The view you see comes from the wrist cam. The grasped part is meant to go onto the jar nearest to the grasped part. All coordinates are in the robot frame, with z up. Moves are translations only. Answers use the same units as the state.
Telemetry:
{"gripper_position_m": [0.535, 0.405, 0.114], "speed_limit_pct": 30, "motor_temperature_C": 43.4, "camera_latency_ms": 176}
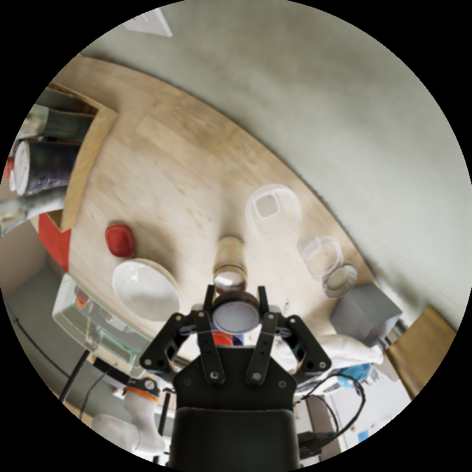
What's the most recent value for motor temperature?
43.4 C

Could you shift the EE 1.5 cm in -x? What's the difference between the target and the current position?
[-0.015, 0.000, 0.000]
